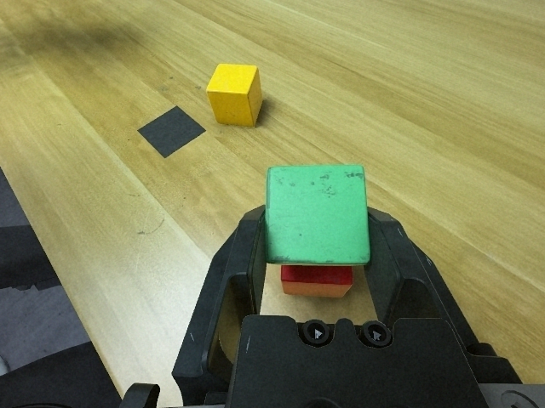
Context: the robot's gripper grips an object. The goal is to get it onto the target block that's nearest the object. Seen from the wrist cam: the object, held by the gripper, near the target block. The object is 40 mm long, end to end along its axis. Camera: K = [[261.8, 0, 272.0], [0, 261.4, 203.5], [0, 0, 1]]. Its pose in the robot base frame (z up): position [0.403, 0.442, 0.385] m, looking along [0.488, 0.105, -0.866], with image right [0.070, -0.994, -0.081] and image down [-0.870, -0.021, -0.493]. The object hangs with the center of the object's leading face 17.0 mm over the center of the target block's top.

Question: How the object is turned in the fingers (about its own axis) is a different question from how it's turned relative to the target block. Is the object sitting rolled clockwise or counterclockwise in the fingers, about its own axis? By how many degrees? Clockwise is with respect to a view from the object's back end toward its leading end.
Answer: 0.7° counterclockwise

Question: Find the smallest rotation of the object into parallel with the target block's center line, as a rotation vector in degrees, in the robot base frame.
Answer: [0, 16, 0]

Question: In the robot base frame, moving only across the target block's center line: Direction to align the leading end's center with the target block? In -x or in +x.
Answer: -x

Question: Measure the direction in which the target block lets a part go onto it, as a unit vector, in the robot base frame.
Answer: [0.00, 0.00, -1.00]

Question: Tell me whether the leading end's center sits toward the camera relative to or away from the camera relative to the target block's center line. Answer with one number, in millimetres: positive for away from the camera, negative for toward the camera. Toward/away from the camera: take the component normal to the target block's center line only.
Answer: 4.8

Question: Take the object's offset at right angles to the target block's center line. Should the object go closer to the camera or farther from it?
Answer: Closer

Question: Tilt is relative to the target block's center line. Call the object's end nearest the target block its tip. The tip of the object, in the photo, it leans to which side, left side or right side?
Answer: left

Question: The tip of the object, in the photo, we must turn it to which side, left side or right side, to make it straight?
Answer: right

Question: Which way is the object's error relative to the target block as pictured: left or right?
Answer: Left

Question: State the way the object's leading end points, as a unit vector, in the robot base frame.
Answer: [0.27, 0.00, -0.96]

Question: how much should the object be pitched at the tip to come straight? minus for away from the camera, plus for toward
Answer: +15.4°

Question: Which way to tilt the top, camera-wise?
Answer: Away from the camera.
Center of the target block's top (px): (316, 247)
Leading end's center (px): (310, 227)
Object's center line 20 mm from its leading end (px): (312, 220)
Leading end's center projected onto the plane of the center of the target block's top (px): (309, 239)
